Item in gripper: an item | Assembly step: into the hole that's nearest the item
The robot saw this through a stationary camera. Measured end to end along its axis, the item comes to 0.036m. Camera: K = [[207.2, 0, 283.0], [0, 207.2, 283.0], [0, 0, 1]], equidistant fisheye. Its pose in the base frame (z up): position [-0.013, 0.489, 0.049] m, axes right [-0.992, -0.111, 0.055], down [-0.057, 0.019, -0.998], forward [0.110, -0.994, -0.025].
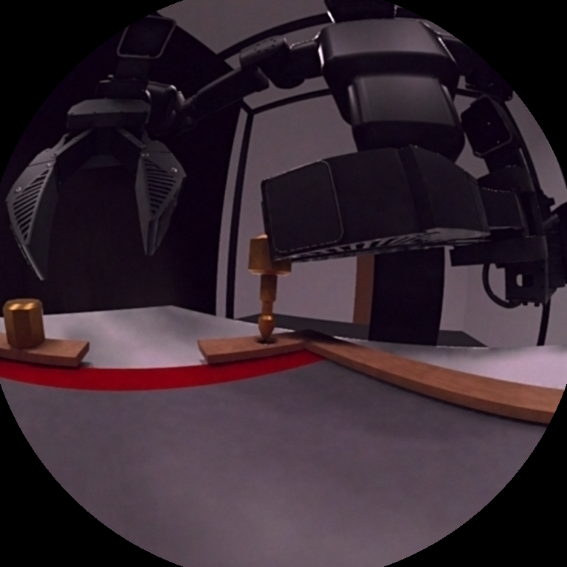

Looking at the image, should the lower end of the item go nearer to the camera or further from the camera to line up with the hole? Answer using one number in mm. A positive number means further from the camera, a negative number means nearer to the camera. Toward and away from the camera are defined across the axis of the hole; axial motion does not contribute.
0.0
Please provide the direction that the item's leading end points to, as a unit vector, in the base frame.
[0.00, 0.02, -1.00]
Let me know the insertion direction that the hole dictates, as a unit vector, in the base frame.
[0.00, 0.00, -1.00]
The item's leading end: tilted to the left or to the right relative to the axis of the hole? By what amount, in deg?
0 degrees
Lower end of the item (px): (265, 338)
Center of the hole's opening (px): (265, 340)
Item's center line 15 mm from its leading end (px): (267, 298)
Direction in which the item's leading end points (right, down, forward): [-0.06, 1.00, 0.00]
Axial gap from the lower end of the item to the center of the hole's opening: 0.9 mm
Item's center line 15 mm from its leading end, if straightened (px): (267, 298)
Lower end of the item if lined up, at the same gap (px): (266, 338)
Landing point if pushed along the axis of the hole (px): (265, 340)
